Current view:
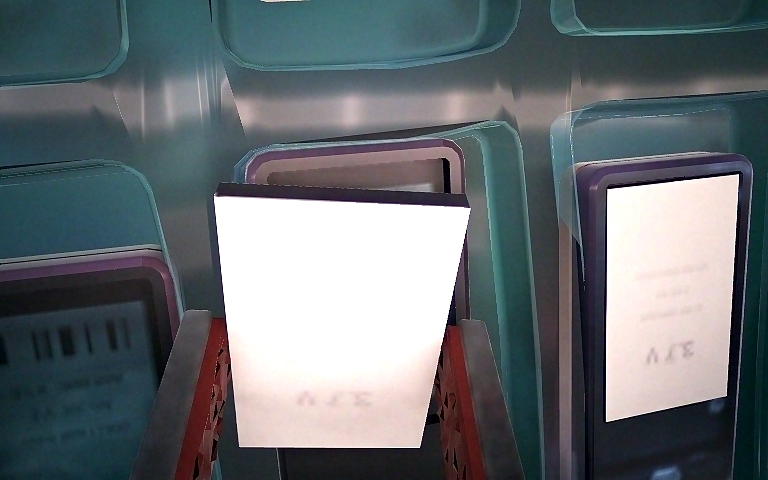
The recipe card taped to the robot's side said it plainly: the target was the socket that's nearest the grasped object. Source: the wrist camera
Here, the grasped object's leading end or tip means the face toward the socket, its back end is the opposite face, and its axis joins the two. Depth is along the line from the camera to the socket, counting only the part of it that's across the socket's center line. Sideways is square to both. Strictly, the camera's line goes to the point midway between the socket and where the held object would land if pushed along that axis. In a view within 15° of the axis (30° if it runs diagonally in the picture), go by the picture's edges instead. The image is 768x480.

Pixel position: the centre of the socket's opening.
[371, 306]
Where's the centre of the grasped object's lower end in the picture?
[337, 329]
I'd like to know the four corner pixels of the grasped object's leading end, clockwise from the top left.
[218, 181], [466, 193], [418, 431], [241, 430]
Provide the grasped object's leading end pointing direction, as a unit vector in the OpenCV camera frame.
[-0.05, -0.59, 0.80]
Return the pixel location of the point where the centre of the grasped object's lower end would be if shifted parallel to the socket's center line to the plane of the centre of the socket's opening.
[322, 299]
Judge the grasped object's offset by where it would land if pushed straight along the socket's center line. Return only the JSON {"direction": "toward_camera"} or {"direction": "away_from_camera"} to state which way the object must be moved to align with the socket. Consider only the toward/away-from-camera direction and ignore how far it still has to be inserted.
{"direction": "away_from_camera"}
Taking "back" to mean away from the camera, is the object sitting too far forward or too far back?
too far forward
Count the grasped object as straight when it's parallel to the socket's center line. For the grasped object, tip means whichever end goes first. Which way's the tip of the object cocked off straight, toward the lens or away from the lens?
Toward
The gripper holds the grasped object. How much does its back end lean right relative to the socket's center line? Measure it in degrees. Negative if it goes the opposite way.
-21
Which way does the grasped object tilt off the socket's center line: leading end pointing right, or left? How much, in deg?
right, 21 deg
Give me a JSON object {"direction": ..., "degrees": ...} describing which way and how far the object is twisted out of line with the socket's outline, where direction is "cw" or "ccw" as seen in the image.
{"direction": "cw", "degrees": 5}
